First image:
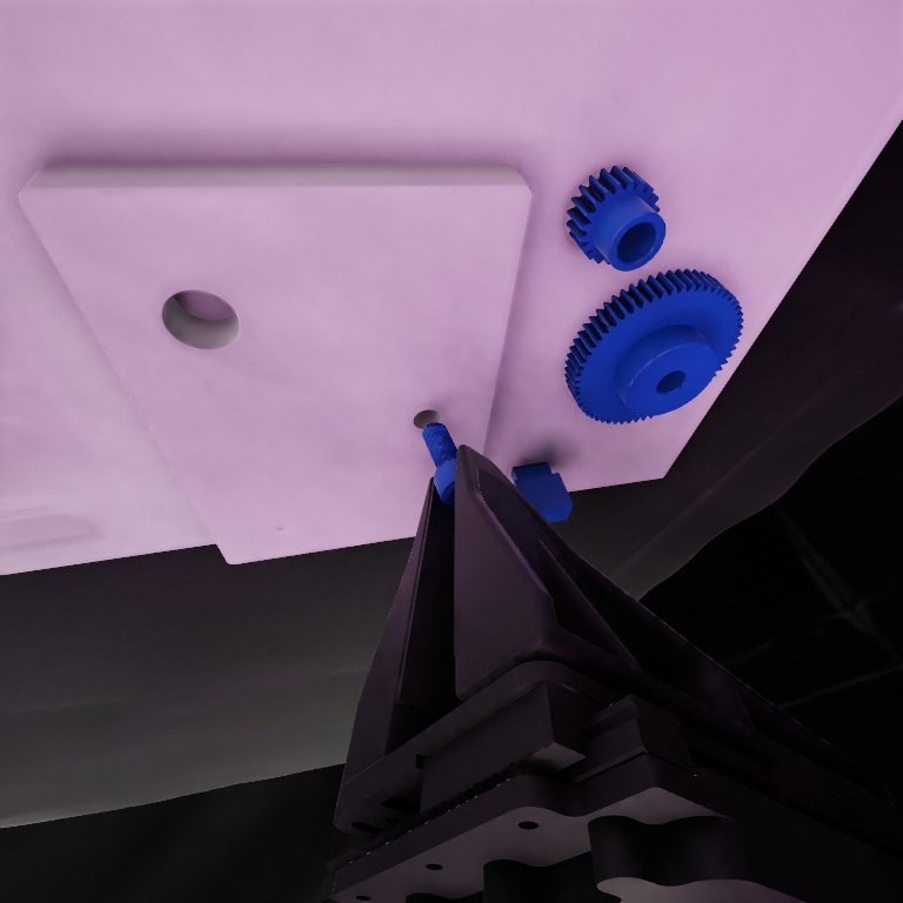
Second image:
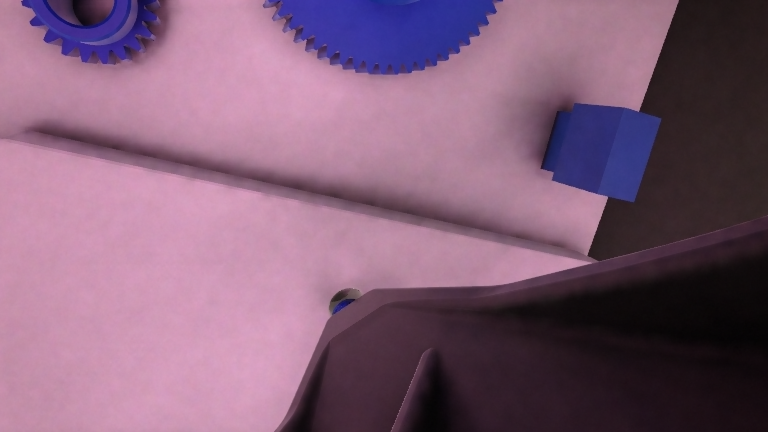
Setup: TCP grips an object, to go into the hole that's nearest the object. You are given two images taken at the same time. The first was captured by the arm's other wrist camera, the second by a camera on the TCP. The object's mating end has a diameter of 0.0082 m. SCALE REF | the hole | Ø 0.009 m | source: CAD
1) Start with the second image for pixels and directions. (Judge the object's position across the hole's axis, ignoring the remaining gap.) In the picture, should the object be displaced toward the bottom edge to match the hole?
Yes

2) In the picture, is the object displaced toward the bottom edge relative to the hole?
No

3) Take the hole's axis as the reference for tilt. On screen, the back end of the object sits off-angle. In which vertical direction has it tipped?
Up

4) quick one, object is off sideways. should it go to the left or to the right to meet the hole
to the right

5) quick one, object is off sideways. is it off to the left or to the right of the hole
to the left
